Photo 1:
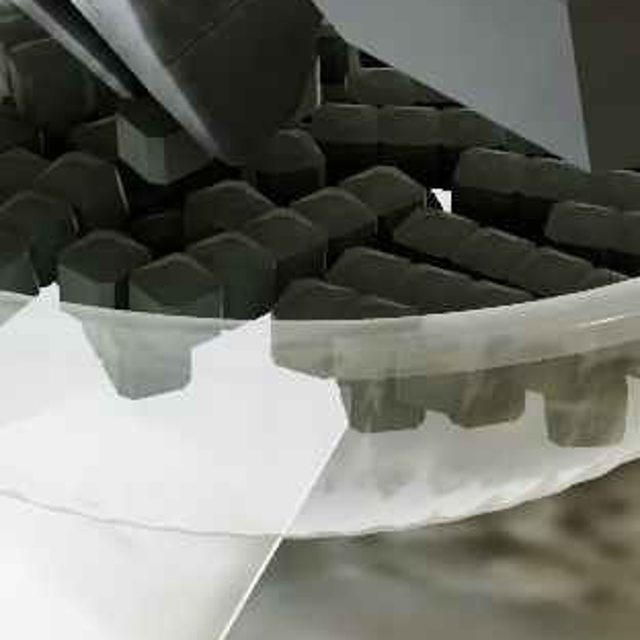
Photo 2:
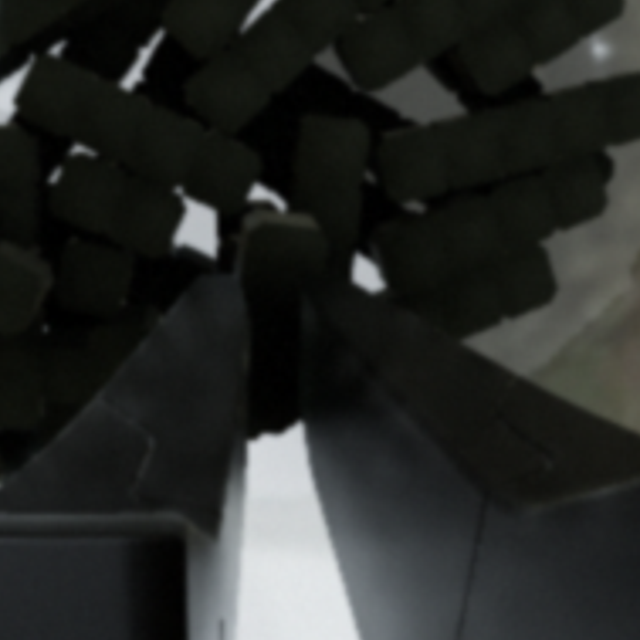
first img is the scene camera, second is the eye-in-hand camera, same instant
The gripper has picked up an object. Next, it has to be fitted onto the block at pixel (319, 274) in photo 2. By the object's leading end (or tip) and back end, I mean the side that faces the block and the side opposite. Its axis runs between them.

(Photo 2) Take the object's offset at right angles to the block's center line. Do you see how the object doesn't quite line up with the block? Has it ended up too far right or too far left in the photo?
It's ended up too far left.
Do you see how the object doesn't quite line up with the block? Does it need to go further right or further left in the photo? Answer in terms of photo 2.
It needs to go further right.
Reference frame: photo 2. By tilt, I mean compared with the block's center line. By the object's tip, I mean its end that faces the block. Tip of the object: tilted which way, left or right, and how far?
1.7° to the left
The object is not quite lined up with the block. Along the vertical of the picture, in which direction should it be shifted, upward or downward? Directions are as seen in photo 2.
Upward
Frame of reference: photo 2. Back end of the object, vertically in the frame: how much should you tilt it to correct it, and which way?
5.9°, up
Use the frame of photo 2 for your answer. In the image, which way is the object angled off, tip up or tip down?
Tip up
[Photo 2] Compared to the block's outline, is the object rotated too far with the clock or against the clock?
with
